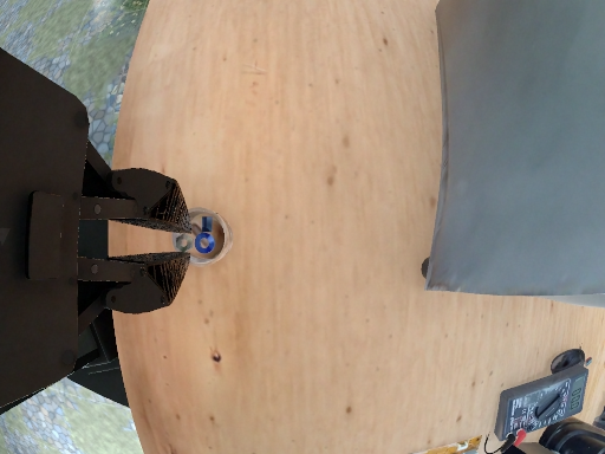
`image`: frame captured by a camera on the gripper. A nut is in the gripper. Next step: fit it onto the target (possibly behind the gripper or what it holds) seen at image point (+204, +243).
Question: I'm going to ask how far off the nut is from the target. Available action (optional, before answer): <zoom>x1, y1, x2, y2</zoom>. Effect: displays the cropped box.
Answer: <zoom>140, 190, 260, 310</zoom>
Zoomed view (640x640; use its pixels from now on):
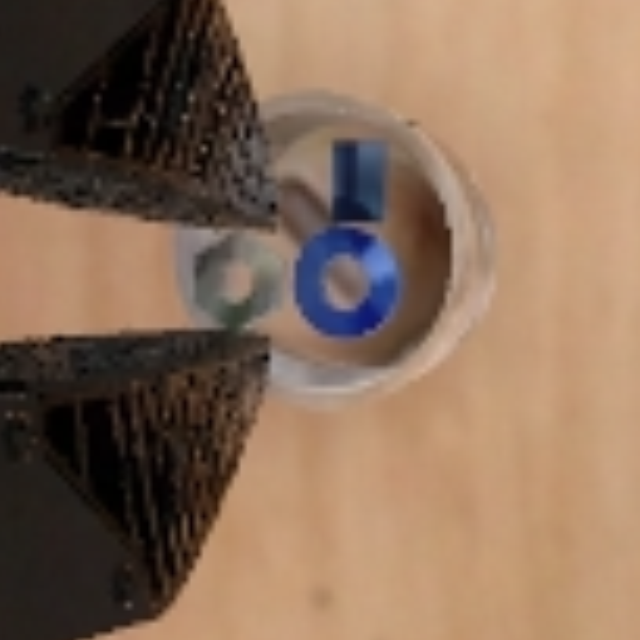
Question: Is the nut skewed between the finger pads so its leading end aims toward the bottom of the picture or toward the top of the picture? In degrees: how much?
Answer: Hard to tell from this view: probably between 31 degrees up and 8 degrees down. I'd look again from closer, or from another side.
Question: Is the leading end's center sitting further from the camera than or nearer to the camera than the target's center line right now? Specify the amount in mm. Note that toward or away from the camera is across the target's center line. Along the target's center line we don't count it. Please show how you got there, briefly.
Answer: Leading end at (246, 281), target at (343, 282)
Gap along the axis ≈ 18.5 mm
Pushed straight on, it lands at (288, 283)
Its miss has a component of 55.3 px further from the camera
Scale that way ≈ 6.49 px/mm
Offset = 55.3 / 6.49 = 8.5 mm
=> further, 8.5 mm
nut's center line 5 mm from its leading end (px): (233, 281)
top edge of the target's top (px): (345, 226)
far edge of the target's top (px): (291, 280)
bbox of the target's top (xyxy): [292, 227, 395, 338]
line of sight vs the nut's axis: 19 degrees
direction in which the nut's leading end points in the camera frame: [-0.07, 0.06, 1.00]
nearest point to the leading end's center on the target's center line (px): (305, 281)
